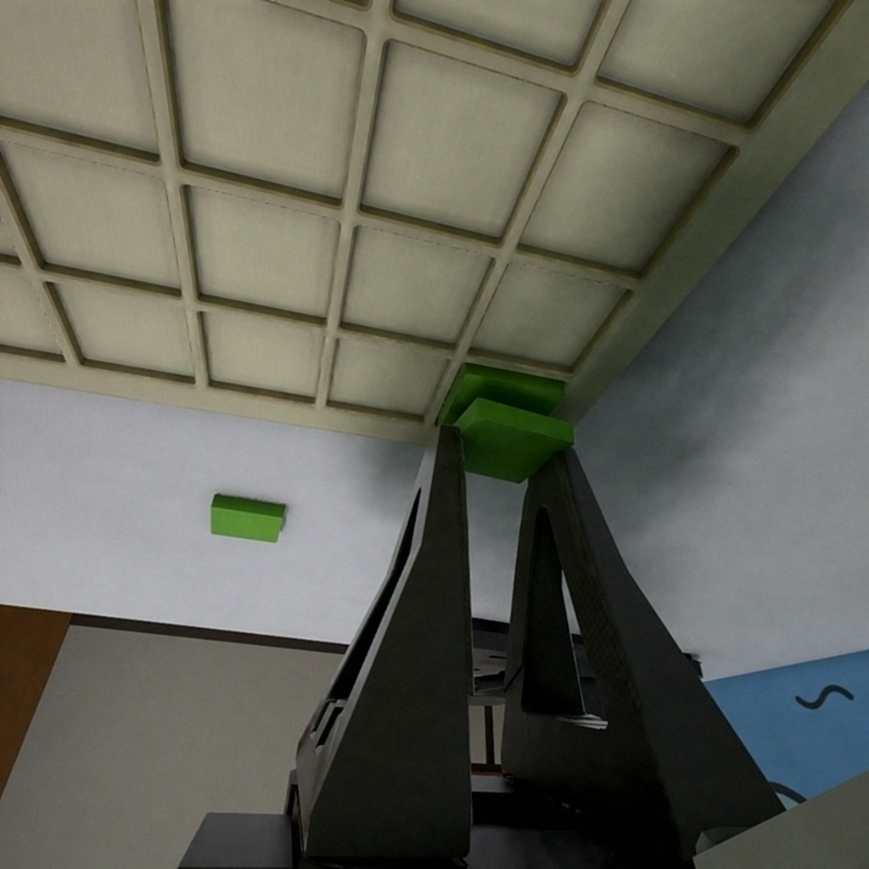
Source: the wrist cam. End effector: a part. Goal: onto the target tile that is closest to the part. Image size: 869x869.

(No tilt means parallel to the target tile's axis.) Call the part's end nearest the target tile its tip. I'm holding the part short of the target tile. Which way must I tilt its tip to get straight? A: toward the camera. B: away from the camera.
B
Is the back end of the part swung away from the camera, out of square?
Yes
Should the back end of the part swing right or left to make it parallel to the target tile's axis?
Right
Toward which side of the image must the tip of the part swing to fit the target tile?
Left
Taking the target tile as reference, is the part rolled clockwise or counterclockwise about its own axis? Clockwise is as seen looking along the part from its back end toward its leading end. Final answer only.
Clockwise
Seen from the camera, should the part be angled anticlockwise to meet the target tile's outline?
Yes
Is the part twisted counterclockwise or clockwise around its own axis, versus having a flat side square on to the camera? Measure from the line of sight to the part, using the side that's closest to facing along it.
Clockwise
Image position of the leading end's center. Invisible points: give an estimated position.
(500, 435)
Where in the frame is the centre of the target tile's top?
(498, 414)
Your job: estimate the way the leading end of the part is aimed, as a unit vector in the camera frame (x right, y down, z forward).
[0.05, -0.86, 0.50]
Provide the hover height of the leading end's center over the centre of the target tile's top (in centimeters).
0.64 cm
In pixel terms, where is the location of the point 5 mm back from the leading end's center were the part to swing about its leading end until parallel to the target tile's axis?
(501, 452)
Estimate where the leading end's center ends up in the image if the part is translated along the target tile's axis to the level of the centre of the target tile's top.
(499, 414)
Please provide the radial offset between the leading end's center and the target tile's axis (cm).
0.03 cm
